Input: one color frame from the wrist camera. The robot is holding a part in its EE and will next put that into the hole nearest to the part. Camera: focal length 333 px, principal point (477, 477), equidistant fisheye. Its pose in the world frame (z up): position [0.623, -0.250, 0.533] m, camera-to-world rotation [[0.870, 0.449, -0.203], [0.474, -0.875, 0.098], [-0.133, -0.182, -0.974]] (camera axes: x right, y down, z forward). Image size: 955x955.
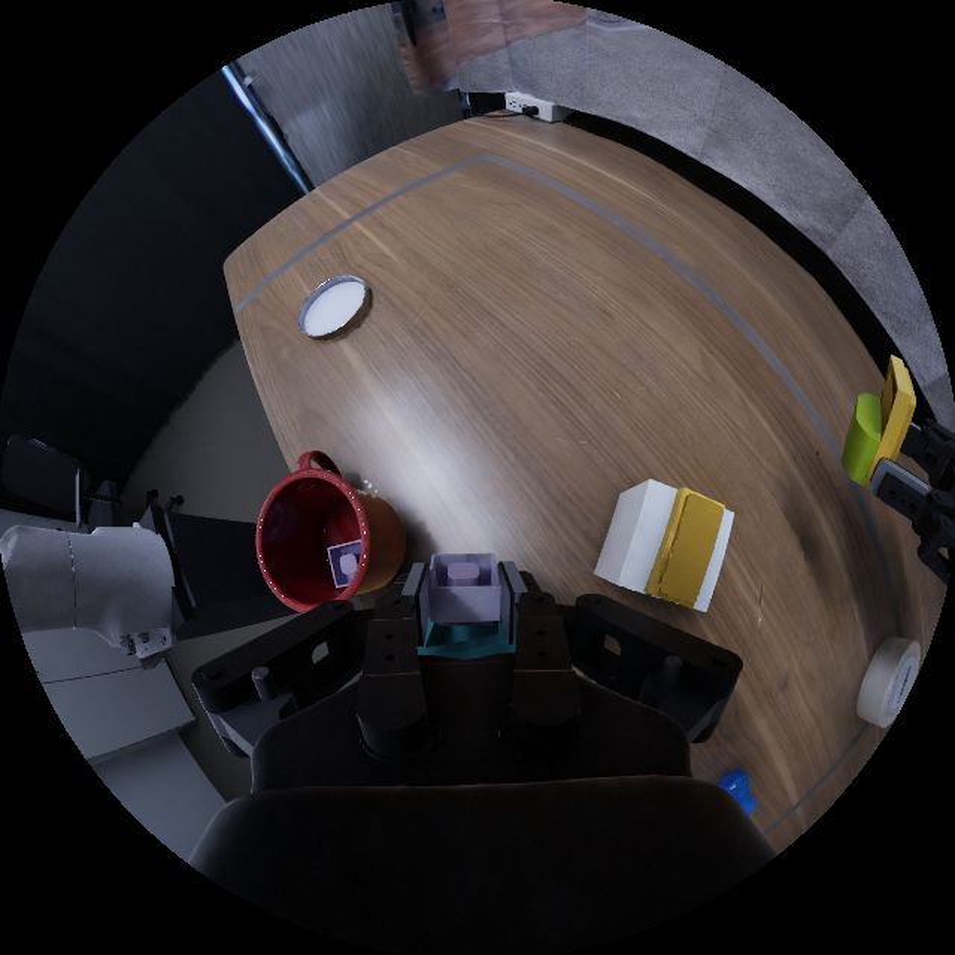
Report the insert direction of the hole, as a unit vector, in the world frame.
[0.65, -0.70, -0.29]

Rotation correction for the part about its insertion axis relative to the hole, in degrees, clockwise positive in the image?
+5

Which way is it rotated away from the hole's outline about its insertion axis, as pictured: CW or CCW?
CCW

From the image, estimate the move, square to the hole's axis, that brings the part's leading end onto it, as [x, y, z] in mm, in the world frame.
[-1.6, -1.7, 0.5]

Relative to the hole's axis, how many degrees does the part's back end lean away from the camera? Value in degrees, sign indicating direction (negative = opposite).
-13

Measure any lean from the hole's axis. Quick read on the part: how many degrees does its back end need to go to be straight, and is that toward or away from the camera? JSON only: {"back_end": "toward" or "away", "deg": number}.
{"back_end": "away", "deg": 13}

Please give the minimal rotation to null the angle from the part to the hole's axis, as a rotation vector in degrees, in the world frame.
[-4, -10, 15]

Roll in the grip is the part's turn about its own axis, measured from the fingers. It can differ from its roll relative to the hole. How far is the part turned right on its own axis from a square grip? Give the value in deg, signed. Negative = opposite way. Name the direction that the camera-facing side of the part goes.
0

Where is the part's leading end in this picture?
(464, 609)

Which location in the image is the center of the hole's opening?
(464, 622)

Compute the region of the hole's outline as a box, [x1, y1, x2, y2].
[425, 600, 498, 647]

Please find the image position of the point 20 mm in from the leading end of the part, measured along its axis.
(463, 576)

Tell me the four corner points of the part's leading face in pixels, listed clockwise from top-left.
(439, 594), (489, 593), (494, 625), (437, 626)

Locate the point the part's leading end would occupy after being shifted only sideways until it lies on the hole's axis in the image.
(460, 610)

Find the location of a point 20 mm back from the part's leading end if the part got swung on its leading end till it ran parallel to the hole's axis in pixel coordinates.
(453, 574)

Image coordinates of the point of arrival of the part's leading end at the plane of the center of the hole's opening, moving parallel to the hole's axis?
(469, 621)
